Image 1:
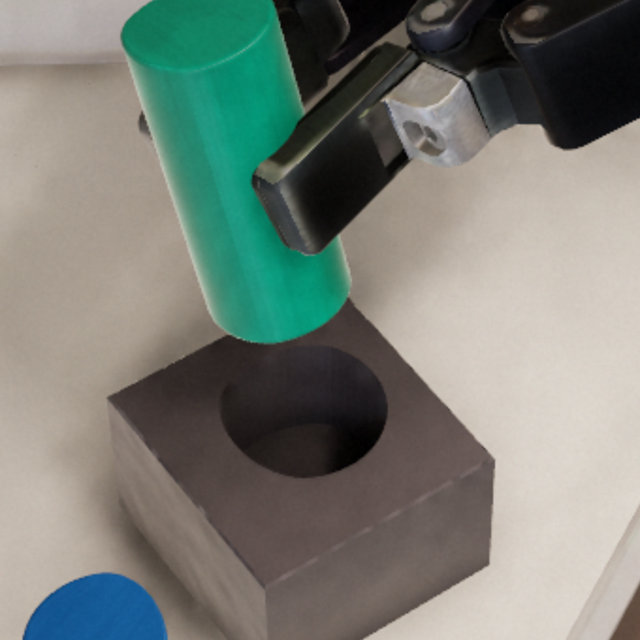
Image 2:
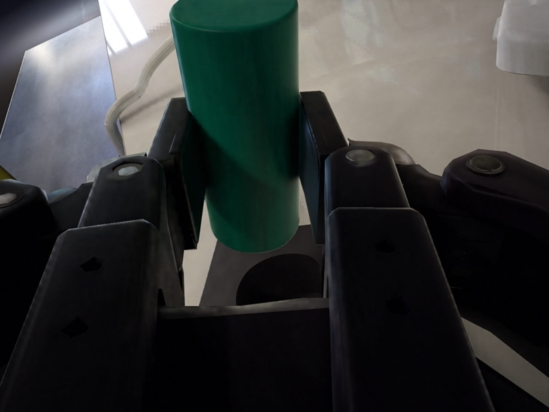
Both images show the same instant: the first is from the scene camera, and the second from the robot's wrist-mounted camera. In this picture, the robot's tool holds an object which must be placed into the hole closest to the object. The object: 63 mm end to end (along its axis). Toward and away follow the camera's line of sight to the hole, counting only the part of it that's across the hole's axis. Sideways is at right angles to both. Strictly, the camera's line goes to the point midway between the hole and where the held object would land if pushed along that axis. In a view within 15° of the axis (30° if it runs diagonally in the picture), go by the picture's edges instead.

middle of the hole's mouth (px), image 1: (304, 409)
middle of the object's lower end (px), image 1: (280, 296)
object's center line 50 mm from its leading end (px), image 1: (215, 82)
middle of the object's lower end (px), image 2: (256, 220)
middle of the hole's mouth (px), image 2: (279, 289)
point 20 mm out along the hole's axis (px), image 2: (260, 254)
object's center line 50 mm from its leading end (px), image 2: (240, 63)
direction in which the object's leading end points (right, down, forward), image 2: [0.04, 0.74, 0.67]
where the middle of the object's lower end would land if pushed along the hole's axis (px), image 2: (288, 283)
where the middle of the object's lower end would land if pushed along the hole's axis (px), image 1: (285, 405)

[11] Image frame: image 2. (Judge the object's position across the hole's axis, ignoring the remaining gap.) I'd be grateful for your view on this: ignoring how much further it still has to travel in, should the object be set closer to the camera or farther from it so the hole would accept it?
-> closer

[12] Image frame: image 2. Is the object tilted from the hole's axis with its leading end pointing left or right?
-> left

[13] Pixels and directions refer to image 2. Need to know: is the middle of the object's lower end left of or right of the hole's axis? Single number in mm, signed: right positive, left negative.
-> 3.8

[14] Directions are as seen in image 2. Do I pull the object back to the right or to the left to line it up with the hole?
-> left

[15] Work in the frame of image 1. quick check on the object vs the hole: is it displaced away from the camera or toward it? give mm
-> away from the camera, 1.1 mm

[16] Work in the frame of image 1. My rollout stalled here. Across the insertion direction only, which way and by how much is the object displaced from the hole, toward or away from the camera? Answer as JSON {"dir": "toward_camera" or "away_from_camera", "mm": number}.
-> {"dir": "away_from_camera", "mm": 1.1}
